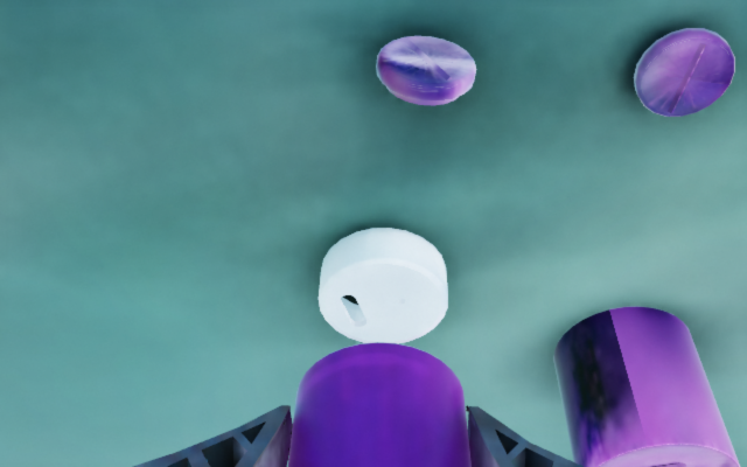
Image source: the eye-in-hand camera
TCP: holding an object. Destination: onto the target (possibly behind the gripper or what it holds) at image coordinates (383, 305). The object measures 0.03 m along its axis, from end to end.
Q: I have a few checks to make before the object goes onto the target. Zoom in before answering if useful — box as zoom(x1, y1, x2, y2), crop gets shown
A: zoom(180, 137, 510, 467)
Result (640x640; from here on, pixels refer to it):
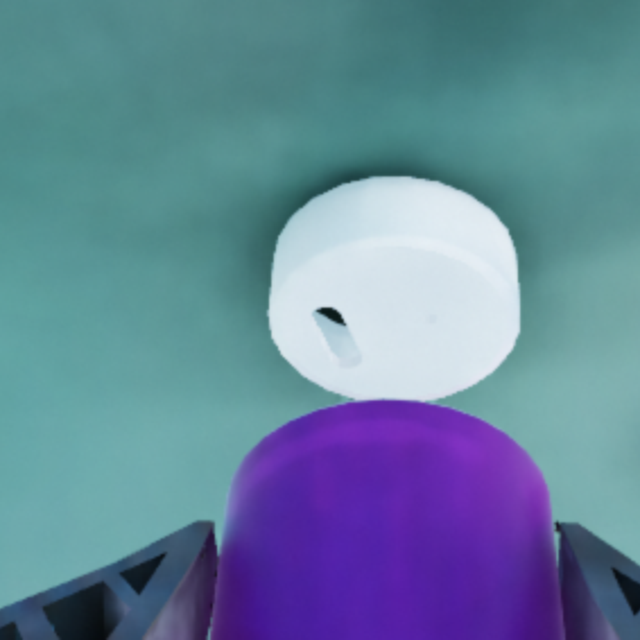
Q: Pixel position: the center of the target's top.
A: (394, 326)
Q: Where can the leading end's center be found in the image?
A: (388, 510)
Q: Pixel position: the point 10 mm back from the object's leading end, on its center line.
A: (387, 610)
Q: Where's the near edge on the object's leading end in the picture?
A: (389, 396)
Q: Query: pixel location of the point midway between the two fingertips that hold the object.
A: (389, 617)
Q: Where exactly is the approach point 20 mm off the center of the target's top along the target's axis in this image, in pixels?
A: (393, 510)
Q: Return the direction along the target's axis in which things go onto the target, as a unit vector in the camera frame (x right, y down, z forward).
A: [0.02, -0.68, 0.73]
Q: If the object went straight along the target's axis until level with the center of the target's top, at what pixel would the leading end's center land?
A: (390, 356)
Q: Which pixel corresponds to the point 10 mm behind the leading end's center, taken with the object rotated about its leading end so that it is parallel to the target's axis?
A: (387, 616)
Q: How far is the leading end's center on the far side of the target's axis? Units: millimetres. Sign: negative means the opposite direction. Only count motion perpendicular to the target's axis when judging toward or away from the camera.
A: 4
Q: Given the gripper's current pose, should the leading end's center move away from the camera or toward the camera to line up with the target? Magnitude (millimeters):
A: toward, 4 mm
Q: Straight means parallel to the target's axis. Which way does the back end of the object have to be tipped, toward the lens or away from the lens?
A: Away from the lens
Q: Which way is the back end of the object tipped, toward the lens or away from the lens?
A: Toward the lens
